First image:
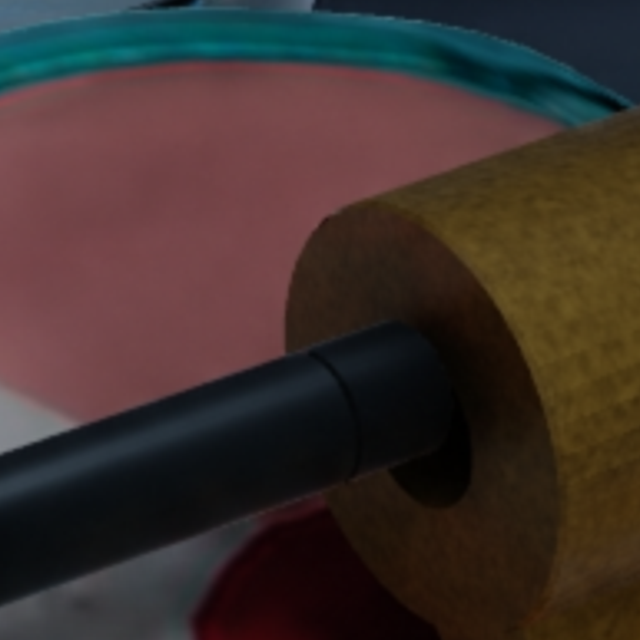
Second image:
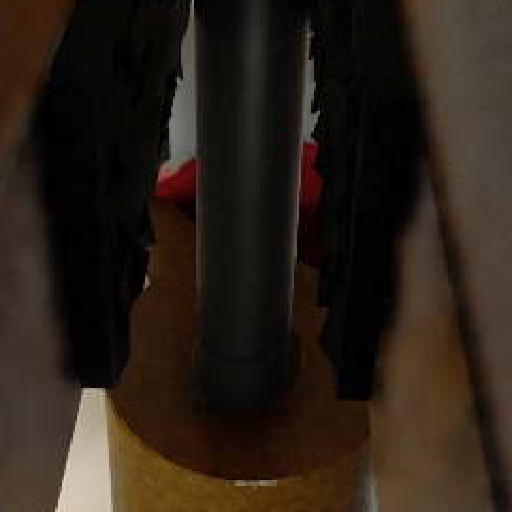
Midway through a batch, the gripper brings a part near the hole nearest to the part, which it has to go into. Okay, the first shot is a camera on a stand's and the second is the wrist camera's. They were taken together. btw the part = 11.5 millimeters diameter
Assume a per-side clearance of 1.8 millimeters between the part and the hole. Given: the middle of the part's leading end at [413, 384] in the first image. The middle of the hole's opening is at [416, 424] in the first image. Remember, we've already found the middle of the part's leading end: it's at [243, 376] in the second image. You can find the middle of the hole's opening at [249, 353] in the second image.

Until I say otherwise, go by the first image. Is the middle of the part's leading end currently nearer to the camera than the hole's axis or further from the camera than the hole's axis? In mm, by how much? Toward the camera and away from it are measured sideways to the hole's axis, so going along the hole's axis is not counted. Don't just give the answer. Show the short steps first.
The first image: leading end at [413, 384], hole at [416, 424]
The second image: leading end at [243, 376], hole at [249, 353]
Let g be the gap along the axis, d the offset away from the first image's camera, and s the offset downward in the first image
s ≈ -3.2 mm
In the first image it looks -0.9 mm out along the axis: 0.85 g + 0.53 d = -0.9
In the second image it looks -0.6 mm across the axis (right is positive): 0.77 d - 0.63 s = -0.6
Solving: g = 1.1 mm, d = -3.4 mm
Answer: nearer, 3.4 mm
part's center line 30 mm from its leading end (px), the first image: [115, 489]
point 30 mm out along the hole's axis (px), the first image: [119, 535]
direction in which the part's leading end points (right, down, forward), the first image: [0.83, -0.29, 0.47]
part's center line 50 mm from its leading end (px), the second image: [251, 52]
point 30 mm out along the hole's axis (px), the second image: [257, 178]
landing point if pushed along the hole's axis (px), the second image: [242, 381]
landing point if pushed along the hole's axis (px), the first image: [423, 380]
